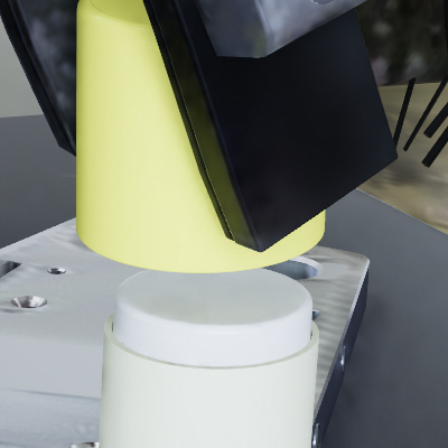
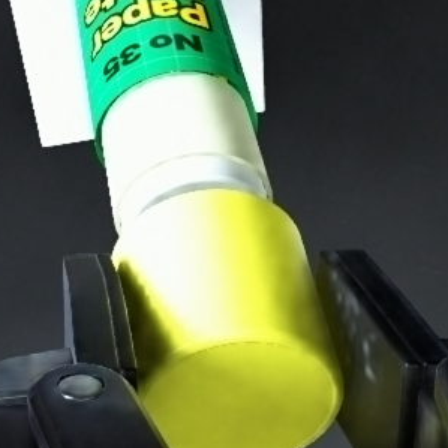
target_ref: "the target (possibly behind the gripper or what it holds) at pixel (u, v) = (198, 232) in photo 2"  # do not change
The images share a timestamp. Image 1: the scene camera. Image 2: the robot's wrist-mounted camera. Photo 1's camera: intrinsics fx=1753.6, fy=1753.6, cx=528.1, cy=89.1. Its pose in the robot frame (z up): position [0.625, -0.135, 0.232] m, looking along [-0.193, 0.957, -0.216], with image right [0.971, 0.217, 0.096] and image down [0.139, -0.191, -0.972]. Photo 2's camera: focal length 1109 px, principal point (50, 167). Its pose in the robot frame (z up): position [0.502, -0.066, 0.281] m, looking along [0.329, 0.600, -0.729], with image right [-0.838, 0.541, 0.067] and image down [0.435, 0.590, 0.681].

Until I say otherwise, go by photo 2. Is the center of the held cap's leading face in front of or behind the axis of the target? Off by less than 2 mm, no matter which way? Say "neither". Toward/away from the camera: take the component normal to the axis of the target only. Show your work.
Photo 2: leading end at (206, 261), target at (198, 232)
Photo 1: leading end at (202, 226), target at (215, 291)
Let g be the gap along the axis, d the offset away from photo 2's camera, and s the offset to the right in photo 2
s ≈ 0.2 mm
In photo 2 it looks 4.8 mm out along the axis: 0.74 g + 0.67 d = 4.8
In photo 1 it looks -2.1 mm across the axis (right is positive): 0.65 d - 0.76 s = -2.1
Solving: g = 9.2 mm, d = -3.0 mm
=> In front

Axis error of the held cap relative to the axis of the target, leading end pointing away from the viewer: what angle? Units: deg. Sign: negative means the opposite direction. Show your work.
Leading end at (206, 261)
20 mm back along its center line: (226, 358)
If it were straight, that would be at (229, 364)
The difference has a component of 5.8 px toward the viewer
At about 4.12 px/mm, that's 5.8 / 4.12 = 1.4 mm
Its tail end leans asin(1.4 / 20) = 4° that way, so its leading end points away from the viewer
=> 4
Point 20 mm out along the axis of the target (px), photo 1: (224, 139)
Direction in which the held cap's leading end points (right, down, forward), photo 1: [-0.07, 0.96, 0.28]
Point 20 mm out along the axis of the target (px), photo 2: (219, 326)
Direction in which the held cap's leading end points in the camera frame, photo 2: [-0.04, -0.63, 0.77]
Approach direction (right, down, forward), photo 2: [-0.07, -0.68, 0.73]
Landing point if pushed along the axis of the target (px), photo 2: (196, 219)
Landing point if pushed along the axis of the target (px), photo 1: (197, 297)
